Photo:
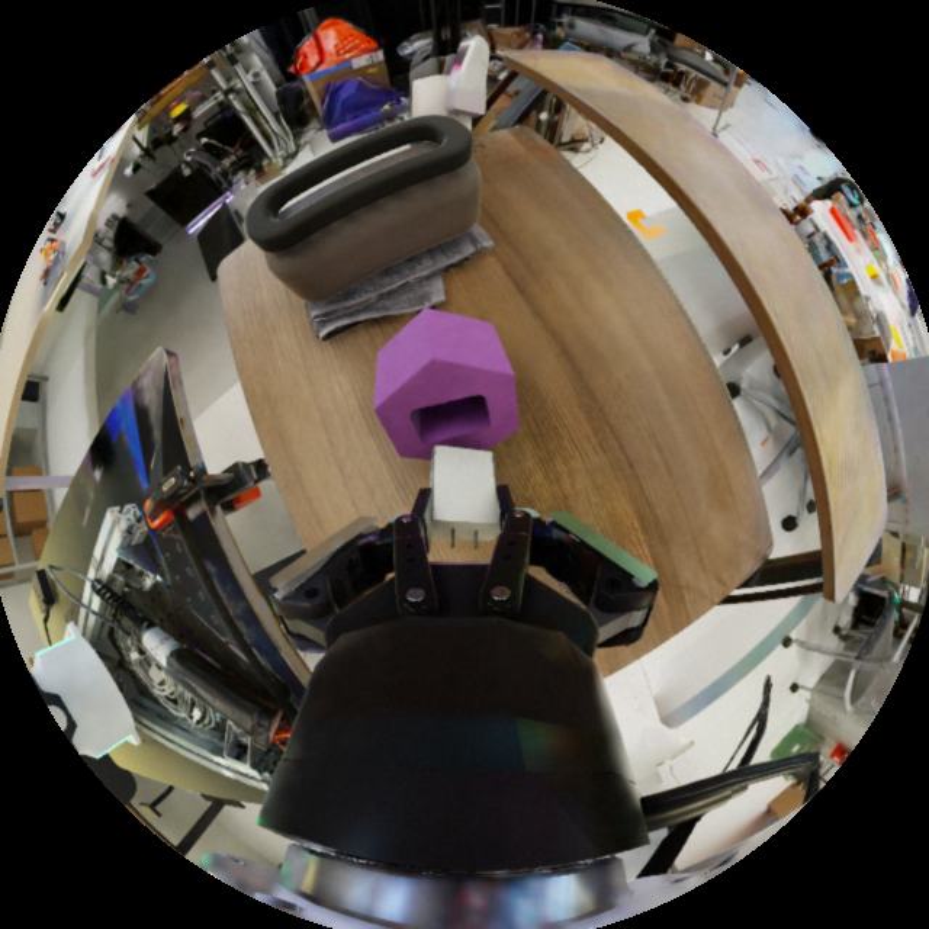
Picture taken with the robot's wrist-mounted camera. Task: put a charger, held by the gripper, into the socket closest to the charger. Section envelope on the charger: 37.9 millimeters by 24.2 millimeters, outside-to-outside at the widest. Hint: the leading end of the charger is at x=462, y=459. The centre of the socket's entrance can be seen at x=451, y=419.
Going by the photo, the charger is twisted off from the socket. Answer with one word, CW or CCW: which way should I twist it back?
CCW
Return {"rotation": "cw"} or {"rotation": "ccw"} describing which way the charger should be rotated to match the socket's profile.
{"rotation": "ccw"}
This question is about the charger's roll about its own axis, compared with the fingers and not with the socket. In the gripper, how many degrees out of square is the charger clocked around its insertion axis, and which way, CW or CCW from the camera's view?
11° CW
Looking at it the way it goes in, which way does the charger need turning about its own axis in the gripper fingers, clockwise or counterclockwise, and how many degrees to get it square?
11° counterclockwise
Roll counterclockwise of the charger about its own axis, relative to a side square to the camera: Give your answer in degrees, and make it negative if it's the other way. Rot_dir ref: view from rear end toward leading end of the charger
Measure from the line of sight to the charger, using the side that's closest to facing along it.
-9
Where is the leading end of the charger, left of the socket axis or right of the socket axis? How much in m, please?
Right, 0.0021 m
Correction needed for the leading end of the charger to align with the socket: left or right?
Left
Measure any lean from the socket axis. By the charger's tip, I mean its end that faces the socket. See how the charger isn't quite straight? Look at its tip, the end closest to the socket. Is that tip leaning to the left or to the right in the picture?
Right
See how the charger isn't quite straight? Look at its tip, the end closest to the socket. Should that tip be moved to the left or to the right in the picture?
Left
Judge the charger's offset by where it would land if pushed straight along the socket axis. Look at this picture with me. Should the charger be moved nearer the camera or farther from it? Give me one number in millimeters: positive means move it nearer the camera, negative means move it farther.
+28.7 mm
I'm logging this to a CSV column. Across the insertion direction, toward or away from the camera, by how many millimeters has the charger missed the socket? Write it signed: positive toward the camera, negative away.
-28.7
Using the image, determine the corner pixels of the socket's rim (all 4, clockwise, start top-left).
x=407, y=411, x=485, y=392, x=492, y=428, x=422, y=444
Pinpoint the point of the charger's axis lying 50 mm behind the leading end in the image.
x=463, y=534
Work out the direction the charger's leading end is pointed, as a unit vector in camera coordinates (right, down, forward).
[-0.01, -0.80, 0.59]
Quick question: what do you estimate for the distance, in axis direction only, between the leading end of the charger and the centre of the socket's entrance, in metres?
0.0071 m
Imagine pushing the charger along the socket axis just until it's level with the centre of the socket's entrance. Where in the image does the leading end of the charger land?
x=461, y=450
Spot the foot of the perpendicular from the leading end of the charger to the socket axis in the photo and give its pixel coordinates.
x=453, y=429
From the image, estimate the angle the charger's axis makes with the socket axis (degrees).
8°
